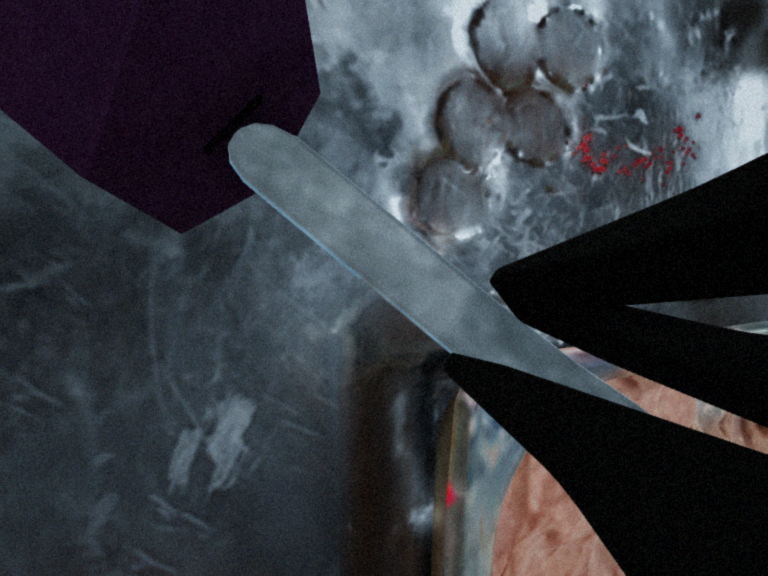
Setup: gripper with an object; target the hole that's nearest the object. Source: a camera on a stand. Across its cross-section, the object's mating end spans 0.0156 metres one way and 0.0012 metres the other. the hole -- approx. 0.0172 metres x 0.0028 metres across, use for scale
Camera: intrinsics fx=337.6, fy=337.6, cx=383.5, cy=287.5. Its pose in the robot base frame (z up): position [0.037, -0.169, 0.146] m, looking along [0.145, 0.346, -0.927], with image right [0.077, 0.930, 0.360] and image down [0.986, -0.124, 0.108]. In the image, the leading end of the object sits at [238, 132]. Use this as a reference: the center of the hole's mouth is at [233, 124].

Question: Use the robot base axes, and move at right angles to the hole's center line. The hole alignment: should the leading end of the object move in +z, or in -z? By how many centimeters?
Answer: +z, 0.20 cm
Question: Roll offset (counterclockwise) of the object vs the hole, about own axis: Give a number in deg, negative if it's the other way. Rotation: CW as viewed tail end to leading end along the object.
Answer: -9
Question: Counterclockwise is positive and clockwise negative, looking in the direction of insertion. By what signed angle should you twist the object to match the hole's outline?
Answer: +9°
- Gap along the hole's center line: 0.04 cm
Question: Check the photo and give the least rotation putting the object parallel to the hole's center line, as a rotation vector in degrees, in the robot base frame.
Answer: [0, 0, 1]
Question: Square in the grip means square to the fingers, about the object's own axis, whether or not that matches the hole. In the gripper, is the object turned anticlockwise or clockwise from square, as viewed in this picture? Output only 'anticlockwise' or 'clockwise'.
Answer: clockwise
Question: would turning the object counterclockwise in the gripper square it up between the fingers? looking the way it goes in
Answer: yes
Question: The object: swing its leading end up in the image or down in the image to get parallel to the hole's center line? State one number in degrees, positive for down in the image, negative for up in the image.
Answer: 0
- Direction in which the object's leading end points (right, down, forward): [-0.77, -0.64, 0.05]
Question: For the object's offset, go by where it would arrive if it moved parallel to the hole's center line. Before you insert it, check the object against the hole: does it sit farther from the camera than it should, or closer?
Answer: Farther
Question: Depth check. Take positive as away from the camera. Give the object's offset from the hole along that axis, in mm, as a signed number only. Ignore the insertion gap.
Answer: +2.1
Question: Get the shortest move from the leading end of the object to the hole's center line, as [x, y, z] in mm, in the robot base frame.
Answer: [-0.6, -0.5, 2.0]
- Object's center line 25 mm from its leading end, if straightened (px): [329, 206]
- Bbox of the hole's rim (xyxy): [200, 91, 264, 157]
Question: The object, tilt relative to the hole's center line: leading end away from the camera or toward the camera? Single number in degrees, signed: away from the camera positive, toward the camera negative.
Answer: 1
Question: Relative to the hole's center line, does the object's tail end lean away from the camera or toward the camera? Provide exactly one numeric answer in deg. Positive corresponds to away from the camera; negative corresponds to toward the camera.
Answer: -1
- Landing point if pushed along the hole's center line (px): [237, 131]
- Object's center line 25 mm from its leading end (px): [328, 206]
